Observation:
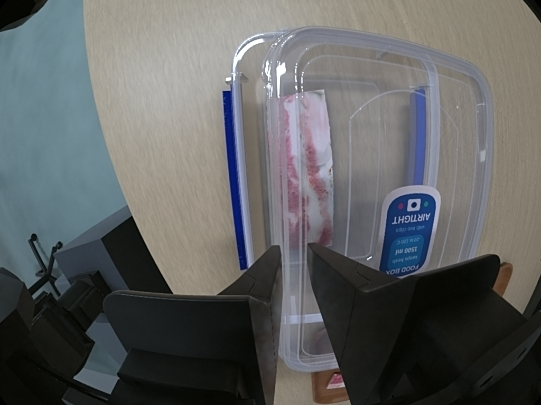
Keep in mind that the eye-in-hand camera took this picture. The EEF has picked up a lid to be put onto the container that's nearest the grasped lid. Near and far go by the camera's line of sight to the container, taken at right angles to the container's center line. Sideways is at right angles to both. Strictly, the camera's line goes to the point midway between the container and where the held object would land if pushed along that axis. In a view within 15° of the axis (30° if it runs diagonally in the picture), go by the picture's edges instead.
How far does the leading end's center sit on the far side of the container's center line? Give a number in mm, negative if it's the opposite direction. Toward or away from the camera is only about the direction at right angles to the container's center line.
24.4
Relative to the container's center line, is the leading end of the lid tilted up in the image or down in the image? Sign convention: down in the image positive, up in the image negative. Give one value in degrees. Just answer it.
4
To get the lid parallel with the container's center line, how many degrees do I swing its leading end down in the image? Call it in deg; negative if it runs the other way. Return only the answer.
-4
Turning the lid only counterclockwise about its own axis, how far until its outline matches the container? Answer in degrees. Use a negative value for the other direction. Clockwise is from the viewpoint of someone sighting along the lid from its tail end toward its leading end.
0
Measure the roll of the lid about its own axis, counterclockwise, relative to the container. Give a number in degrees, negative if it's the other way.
0
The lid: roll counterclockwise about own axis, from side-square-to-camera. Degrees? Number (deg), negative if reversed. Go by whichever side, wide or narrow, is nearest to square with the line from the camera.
34
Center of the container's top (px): (351, 201)
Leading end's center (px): (395, 229)
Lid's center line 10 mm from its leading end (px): (404, 236)
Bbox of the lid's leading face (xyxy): [258, 32, 475, 361]
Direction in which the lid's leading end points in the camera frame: [-0.03, -0.26, 0.96]
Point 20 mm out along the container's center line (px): (363, 213)
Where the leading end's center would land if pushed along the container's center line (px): (381, 217)
